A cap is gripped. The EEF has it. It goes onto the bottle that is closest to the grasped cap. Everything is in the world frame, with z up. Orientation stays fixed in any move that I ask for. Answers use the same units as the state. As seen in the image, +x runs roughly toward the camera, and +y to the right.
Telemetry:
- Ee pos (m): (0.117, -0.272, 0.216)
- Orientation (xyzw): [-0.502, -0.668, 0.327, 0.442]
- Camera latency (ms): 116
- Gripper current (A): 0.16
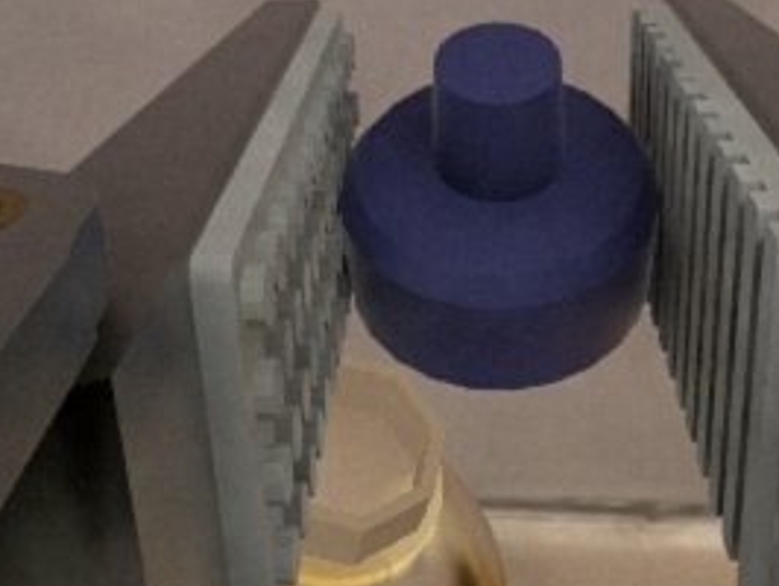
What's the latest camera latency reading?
116 ms
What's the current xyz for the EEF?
(0.117, -0.272, 0.216)
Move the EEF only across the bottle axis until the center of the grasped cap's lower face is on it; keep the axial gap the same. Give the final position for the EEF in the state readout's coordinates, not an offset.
(0.121, -0.280, 0.216)
